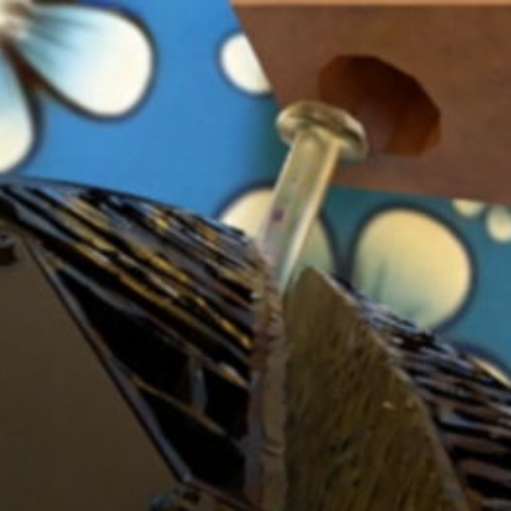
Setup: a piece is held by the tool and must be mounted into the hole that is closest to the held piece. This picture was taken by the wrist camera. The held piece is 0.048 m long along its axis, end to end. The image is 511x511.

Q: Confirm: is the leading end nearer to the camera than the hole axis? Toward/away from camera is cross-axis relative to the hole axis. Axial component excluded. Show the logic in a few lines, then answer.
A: Leading end at (328,117), hole at (378,106)
Gap along the axis ≈ 0.9 mm
Pushed straight in, it lands at (332,113)
Its miss has a component of 30.1 px further from the camera
Scale that way ≈ 4.99 px/mm
Offset = 30.1 / 4.99 = 6.0 mm
=> no
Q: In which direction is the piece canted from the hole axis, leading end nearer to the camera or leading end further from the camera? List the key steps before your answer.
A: If it were straight, the piece would be seen about 54° from end-on
It's seen about 63° from end-on
Its tail end leans 63 - 54 = 9° further from the camera, so its leading end points nearer to the camera
=> nearer
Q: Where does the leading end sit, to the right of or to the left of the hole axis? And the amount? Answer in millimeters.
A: left, 4.3 mm
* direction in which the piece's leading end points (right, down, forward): [0.36, -0.76, 0.53]
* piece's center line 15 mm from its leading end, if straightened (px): (271,206)
